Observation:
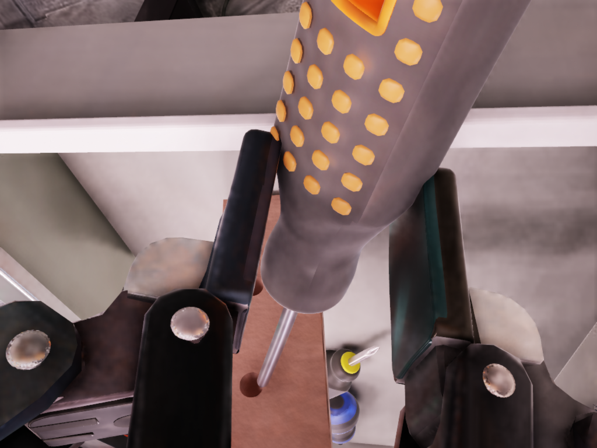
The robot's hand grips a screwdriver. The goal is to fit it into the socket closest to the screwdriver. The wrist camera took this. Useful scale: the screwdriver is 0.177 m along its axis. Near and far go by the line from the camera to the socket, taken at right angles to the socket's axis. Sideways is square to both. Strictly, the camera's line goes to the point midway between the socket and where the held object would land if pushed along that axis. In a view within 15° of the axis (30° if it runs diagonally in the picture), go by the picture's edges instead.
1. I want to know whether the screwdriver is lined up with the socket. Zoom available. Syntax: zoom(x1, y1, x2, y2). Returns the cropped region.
zoom(210, 340, 310, 440)
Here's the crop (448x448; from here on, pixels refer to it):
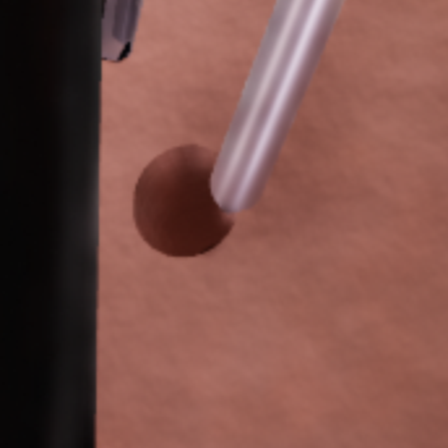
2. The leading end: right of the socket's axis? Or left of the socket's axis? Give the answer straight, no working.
right
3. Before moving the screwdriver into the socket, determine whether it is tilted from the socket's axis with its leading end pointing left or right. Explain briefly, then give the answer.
Leading end at [228, 205]
20 mm back along its center line: [268, 101]
If it were straight, that would be at [190, 119]
The difference has a component of 77.9 px right
At about 13.61 px/mm, that's 77.9 / 13.61 = 5.7 mm
Its tail end leans asin(5.7 / 20) = 17° that way, so its leading end points left
Final answer: left
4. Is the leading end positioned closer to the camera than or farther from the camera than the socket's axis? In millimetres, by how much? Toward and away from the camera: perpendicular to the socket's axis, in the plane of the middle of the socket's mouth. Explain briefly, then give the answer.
Leading end at [228, 205], socket at [186, 200]
Gap along the axis ≈ 8.9 mm
Pushed straight in, it lands at [243, 239]
Its miss has a component of 61.2 px closer to the camera
Scale that way ≈ 11.46 px/mm
Offset = 61.2 / 11.46 = 5.3 mm
Final answer: 5.3 mm closer
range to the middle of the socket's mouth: 21.2 cm
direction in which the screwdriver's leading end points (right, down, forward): [-0.20, 0.62, 0.76]
